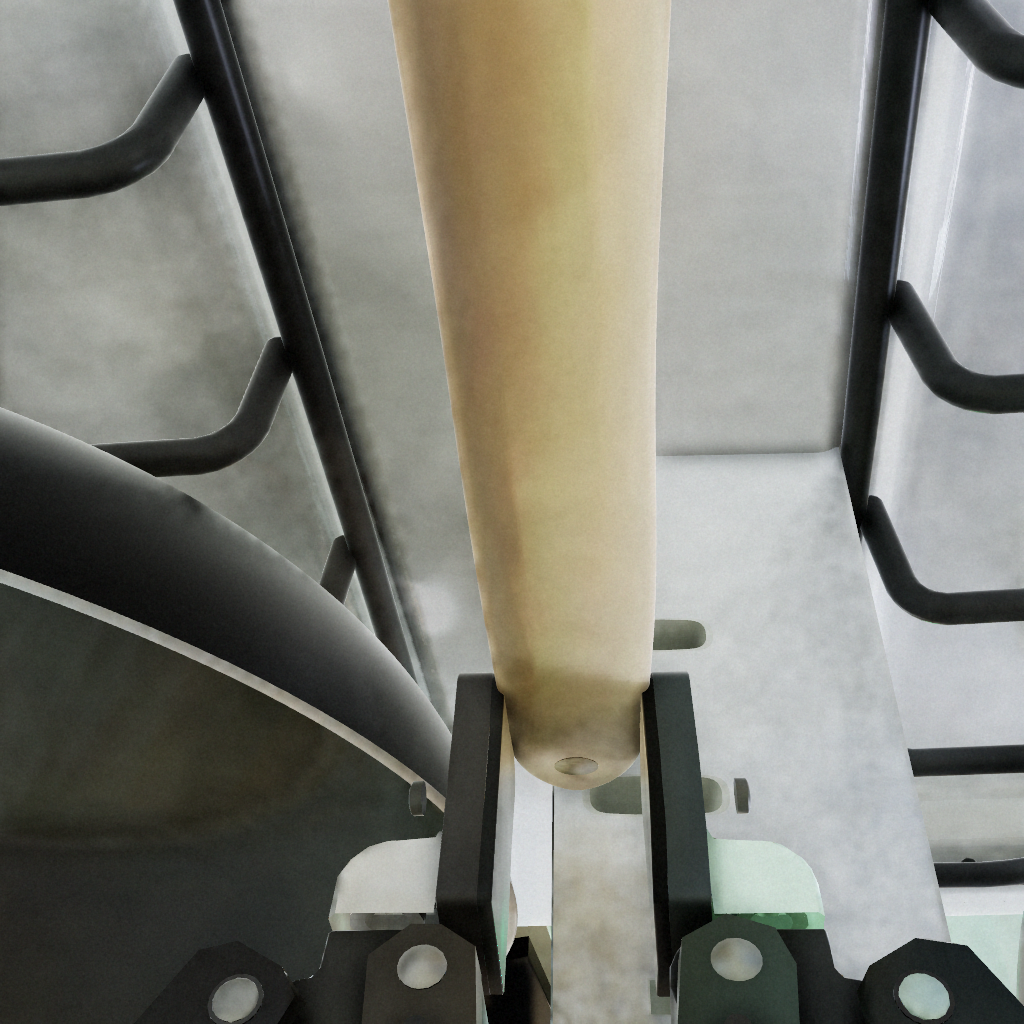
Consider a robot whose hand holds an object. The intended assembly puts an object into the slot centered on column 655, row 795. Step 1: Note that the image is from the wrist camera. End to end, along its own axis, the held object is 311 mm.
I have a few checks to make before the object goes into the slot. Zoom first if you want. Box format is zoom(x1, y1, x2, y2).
zoom(260, 484, 800, 1024)
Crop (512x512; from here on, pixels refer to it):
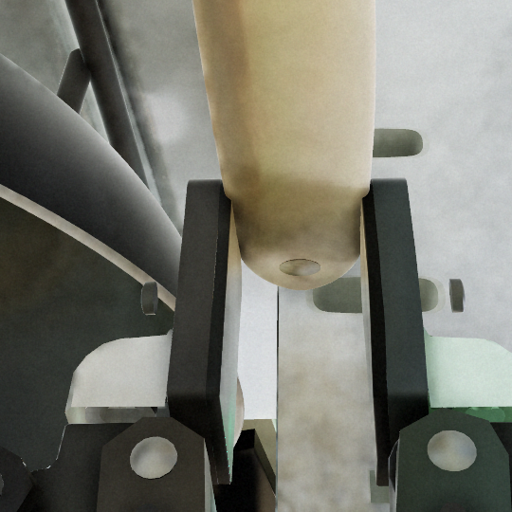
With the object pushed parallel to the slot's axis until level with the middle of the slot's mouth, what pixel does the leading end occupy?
(303, 312)
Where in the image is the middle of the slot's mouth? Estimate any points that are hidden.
(375, 294)
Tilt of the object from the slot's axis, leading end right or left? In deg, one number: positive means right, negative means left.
1
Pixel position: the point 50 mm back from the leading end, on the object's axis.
(287, 118)
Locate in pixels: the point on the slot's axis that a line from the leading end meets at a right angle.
(377, 256)
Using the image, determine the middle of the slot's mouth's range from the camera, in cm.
20.2 cm
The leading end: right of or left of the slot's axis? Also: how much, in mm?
left, 12.3 mm
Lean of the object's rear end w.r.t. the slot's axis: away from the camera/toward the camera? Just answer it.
toward
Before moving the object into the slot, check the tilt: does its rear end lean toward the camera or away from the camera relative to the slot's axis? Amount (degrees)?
toward, 9°
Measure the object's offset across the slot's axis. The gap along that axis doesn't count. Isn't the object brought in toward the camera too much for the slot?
Yes
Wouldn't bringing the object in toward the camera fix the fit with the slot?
No
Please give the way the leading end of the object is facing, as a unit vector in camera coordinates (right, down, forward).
[0.08, 0.57, 0.82]
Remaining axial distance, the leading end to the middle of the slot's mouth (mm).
12.1 mm
